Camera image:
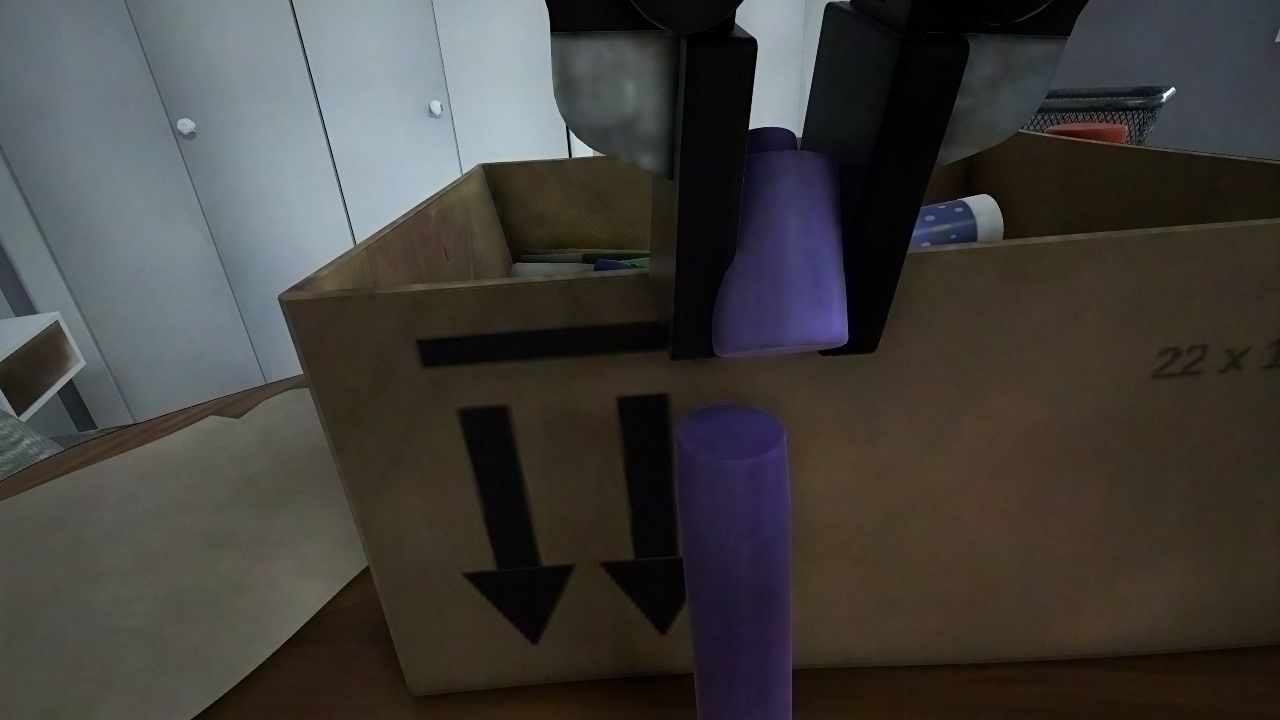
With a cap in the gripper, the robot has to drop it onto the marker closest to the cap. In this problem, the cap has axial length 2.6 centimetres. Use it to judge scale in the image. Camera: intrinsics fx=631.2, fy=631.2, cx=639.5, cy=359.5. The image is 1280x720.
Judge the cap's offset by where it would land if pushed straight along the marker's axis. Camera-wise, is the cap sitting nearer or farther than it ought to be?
nearer
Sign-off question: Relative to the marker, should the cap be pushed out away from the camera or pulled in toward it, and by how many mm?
Out away from the camera, 7.1 mm
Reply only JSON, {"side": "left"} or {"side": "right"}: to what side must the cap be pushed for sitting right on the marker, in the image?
{"side": "left"}
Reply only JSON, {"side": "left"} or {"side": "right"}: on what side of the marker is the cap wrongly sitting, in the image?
{"side": "right"}
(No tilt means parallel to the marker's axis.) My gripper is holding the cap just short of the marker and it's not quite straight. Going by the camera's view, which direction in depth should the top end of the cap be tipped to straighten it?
Toward the camera
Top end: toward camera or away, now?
away
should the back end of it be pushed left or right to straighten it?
right
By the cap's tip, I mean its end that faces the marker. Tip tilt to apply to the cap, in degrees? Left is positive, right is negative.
+4.3°
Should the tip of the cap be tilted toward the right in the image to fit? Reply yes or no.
no
